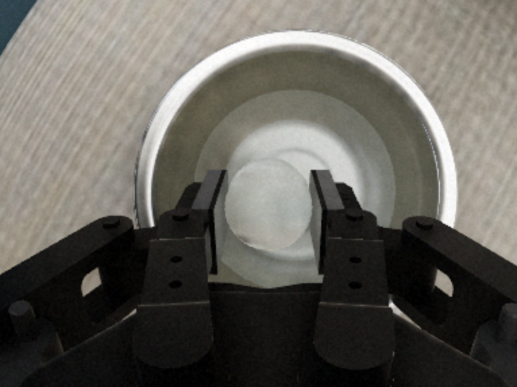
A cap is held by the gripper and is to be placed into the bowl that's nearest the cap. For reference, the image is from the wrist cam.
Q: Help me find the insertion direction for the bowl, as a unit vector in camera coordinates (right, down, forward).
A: [0.00, 0.07, 1.00]
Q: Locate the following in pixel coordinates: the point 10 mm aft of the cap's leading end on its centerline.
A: [268, 205]
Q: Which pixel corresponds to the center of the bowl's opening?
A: [299, 194]
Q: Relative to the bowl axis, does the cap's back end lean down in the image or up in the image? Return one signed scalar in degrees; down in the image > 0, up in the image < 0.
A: +10
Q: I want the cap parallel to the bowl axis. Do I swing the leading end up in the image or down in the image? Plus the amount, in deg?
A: 10° down
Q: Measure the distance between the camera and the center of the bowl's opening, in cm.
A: 17.3 cm
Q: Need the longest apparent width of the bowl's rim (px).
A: 296
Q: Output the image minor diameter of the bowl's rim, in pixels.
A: 293
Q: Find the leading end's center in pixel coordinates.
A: [268, 198]
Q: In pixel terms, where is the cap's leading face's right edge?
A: [310, 198]
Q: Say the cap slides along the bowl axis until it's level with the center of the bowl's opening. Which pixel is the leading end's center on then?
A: [269, 197]
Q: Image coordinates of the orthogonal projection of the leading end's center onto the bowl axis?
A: [301, 195]
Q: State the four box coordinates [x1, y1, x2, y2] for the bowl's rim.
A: [149, 44, 444, 339]
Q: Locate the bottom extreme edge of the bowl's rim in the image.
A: [298, 340]
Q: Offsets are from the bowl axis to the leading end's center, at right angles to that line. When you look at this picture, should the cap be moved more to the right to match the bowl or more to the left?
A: right
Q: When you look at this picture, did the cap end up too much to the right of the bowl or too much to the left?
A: left
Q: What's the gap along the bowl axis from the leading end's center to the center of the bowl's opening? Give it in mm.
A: Hard to tell when looking along the axis: about 6 to 24 mm. A side view would help.
